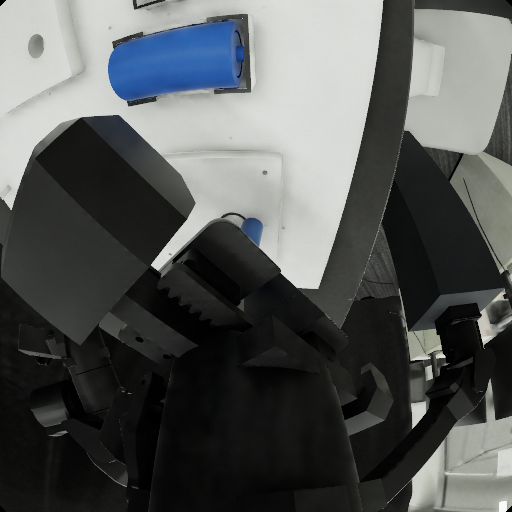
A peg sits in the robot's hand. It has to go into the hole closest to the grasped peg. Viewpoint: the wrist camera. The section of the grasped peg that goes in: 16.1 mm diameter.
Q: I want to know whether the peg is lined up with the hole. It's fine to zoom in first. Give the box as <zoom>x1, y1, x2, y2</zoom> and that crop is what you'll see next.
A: <zoom>190, 170, 290, 270</zoom>
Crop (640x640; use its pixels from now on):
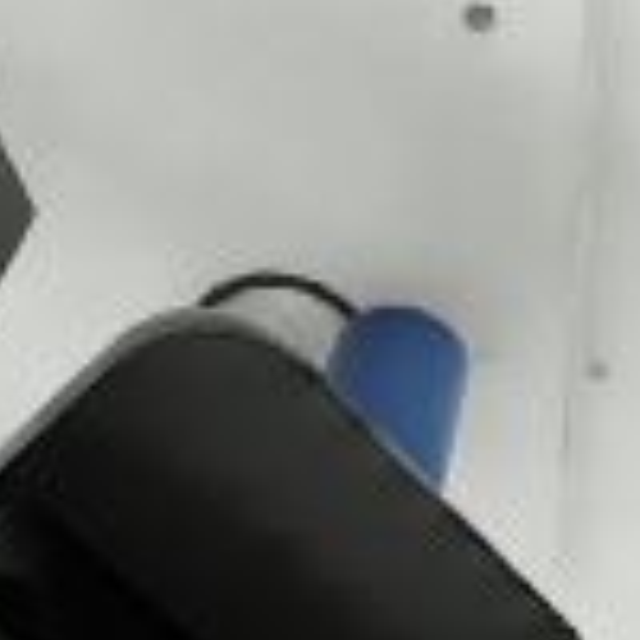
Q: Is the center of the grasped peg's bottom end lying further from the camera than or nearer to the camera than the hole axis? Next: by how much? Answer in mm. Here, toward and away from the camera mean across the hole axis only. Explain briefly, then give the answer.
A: Leading end at [400, 360], hole at [281, 340]
Gap along the axis ≈ 3.5 mm
Pushed straight in, it lands at [404, 339]
Its miss has a component of 24.4 px nearer to the camera
Scale that way ≈ 5.98 px/mm
Offset = 24.4 / 5.98 = 4.1 mm
=> nearer, 4.1 mm
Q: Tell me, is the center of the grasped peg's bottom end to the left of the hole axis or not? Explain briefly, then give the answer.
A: Leading end at [400, 360], hole at [281, 340]
Gap along the axis ≈ 3.5 mm
Pushed straight in, it lands at [404, 339]
Its miss has a component of 120.3 px to the right
Scale that way ≈ 8.6 px/mm
Offset = 120.3 / 8.6 = 14.0 mm
=> no
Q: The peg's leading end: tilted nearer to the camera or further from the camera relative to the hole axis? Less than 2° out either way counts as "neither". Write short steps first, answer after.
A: Leading end at [400, 360]
10 mm back along its center line: [386, 413]
If it were straight, that would be at [390, 425]
The difference has a component of 9.8 px nearer to the camera
At about 6.07 px/mm, that's 9.8 / 6.07 = 1.6 mm
Its rear end leans asin(1.6 / 10) = 9° that way, so its leading end points further from the camera
=> further
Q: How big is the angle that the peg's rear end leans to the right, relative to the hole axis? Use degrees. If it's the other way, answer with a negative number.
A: -4
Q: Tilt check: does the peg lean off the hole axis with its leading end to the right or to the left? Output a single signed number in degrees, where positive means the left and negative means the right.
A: -4
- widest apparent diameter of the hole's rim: 146 px
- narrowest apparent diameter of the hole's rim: 100 px
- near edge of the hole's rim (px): [289, 288]
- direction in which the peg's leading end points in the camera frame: [0.15, -0.67, 0.73]
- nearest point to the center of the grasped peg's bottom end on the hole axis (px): [276, 362]
